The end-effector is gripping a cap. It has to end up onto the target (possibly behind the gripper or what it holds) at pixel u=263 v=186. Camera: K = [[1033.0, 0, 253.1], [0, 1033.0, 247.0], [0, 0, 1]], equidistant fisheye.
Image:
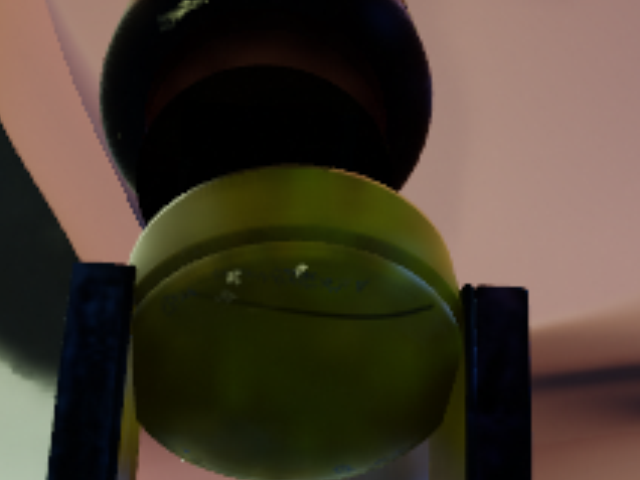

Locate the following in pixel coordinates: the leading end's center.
[290, 296]
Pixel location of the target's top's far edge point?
[264, 296]
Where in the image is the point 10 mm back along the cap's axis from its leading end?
[291, 357]
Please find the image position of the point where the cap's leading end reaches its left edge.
[126, 296]
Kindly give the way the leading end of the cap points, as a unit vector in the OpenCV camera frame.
[0.01, -0.66, 0.75]
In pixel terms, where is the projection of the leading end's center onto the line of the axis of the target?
[263, 216]
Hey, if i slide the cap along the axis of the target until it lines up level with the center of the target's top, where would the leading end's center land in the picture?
[289, 263]
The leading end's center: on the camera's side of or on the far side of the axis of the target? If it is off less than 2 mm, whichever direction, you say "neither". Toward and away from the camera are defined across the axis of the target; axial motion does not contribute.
Far side
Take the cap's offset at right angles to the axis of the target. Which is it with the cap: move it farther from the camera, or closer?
Move it closer to the camera, 11.1 mm.
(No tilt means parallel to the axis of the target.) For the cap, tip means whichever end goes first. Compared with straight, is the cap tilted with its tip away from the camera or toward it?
It's tilted with its tip toward the camera.
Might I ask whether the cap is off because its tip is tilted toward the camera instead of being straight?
Yes
